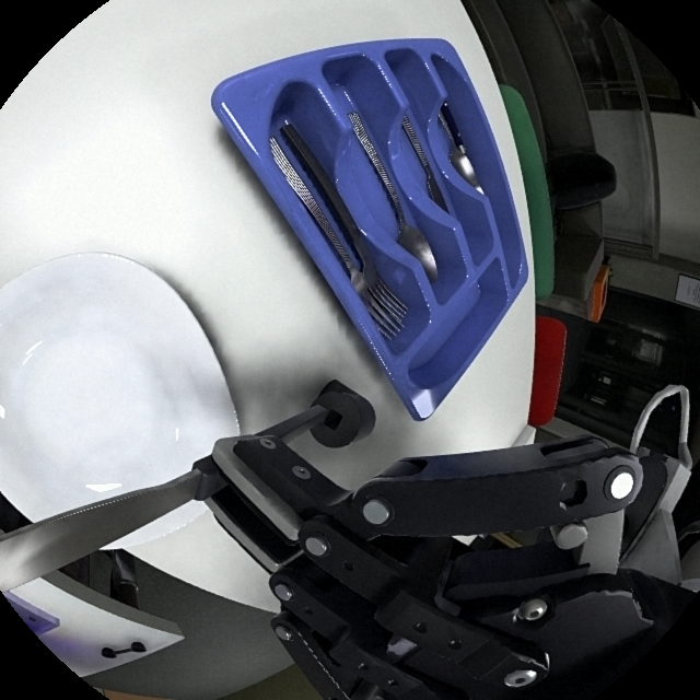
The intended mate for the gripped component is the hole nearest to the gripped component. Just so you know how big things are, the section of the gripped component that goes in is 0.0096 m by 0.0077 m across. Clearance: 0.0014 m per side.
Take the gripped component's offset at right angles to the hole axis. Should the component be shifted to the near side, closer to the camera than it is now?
Yes
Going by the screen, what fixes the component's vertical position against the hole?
Bring it lower
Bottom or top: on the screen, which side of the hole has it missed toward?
top
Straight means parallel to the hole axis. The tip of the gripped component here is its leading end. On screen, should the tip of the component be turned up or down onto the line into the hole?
down
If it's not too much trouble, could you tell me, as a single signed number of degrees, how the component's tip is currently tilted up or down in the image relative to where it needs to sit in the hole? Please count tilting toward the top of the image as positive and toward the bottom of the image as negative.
+11°
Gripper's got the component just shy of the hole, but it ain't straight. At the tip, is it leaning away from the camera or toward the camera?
Away
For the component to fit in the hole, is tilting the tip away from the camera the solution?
No
